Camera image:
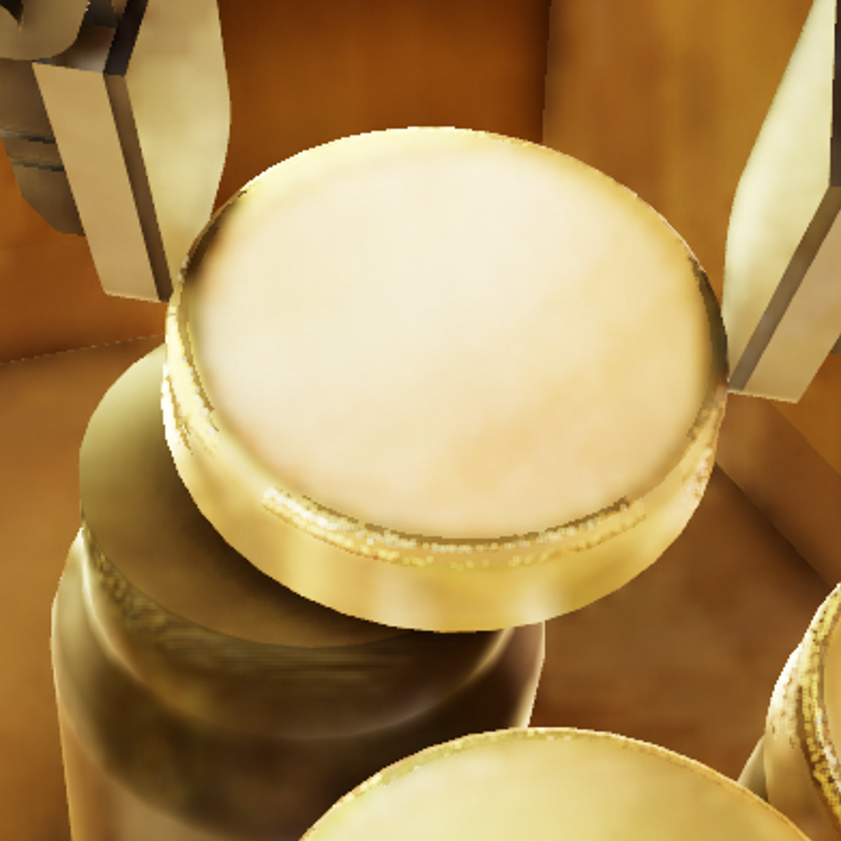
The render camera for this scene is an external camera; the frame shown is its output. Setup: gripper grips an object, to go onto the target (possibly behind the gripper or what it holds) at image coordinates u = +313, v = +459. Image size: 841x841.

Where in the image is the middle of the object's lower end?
x=442, y=388
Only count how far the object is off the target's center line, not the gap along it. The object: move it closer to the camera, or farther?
Closer
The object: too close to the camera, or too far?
Too far
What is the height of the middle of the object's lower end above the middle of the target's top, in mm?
8
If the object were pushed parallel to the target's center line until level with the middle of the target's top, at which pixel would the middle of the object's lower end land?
x=434, y=449
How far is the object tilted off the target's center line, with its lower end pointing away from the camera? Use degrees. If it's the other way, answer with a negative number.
+9
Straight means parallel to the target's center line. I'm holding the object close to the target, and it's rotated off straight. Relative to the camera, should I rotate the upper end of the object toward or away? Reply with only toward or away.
away
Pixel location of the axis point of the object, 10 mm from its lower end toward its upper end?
x=452, y=319
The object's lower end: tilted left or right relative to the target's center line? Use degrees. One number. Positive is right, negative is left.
+1
